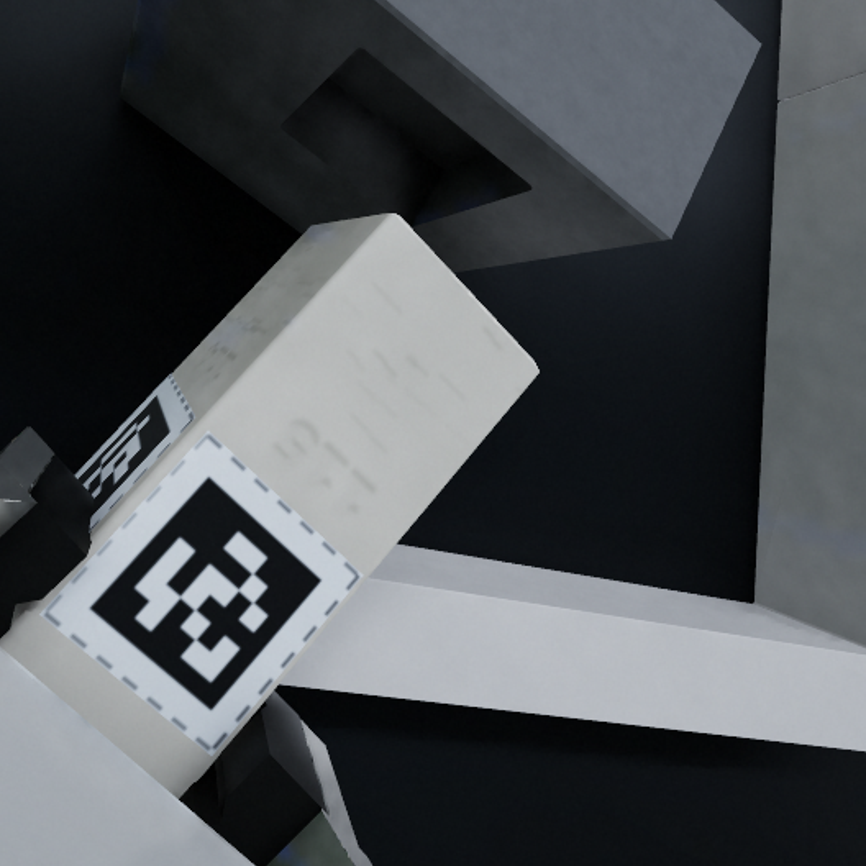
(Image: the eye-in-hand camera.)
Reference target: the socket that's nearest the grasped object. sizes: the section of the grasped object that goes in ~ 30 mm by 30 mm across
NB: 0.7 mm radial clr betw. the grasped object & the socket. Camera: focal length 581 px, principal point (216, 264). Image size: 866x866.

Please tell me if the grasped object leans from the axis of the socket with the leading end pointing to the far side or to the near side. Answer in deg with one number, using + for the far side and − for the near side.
-3.5
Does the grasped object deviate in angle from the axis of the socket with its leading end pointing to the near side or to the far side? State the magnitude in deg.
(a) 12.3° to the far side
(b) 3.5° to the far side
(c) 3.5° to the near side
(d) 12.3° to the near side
c
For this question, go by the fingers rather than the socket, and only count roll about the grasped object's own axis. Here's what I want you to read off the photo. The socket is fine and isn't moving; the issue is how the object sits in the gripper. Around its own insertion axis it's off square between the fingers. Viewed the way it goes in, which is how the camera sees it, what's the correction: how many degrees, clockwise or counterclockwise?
2.9 degrees counterclockwise
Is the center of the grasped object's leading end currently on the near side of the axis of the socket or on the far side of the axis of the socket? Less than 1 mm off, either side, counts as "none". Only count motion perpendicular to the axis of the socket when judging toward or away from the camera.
far side
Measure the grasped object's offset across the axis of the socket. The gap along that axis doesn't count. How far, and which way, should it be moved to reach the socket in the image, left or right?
13.6 mm left
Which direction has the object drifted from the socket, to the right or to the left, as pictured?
It has drifted to the right.
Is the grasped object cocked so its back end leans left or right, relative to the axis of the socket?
left
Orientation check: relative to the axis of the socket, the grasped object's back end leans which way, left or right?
left
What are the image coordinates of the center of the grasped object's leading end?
(412, 286)
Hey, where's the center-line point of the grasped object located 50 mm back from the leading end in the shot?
(187, 537)
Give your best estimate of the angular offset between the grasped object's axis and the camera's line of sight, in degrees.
71.9°
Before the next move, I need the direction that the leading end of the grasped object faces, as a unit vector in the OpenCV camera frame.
[0.69, -0.72, 0.12]
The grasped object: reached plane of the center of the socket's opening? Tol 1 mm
no
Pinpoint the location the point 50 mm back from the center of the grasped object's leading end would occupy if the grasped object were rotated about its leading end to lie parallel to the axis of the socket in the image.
(237, 589)
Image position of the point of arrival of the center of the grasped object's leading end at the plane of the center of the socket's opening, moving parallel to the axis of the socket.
(460, 202)
